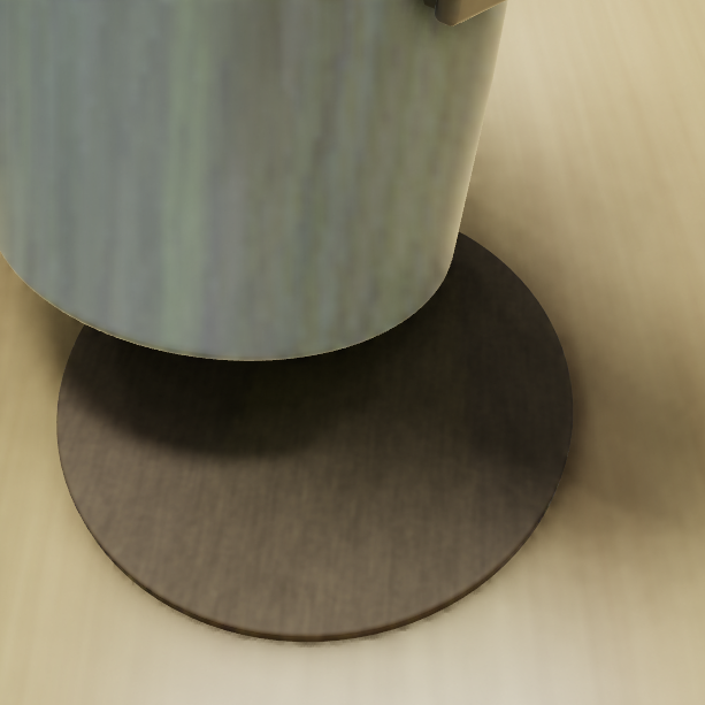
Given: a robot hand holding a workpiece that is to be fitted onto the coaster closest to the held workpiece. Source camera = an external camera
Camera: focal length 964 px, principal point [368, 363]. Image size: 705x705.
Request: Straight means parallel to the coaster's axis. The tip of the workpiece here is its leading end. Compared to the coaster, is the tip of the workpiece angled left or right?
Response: Left.

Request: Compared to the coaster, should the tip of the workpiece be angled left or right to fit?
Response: Right.

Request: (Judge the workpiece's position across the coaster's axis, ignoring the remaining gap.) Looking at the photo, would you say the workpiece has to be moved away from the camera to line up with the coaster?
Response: No

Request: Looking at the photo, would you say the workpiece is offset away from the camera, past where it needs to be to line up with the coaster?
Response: Yes

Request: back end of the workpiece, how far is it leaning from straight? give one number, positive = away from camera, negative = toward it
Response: +11°

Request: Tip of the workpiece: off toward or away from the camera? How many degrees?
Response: Toward, 11°

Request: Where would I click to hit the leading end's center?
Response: [230, 209]

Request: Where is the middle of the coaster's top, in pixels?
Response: [315, 383]

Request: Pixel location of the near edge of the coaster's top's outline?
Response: [355, 633]

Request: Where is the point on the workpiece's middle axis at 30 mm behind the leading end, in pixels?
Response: [241, 69]

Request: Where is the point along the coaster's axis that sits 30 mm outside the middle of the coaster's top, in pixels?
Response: [307, 288]

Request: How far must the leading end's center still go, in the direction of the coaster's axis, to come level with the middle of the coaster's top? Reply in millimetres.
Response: 19.3 mm

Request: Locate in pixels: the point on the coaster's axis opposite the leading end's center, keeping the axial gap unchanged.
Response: [310, 325]

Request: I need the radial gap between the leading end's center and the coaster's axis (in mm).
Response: 33.3 mm
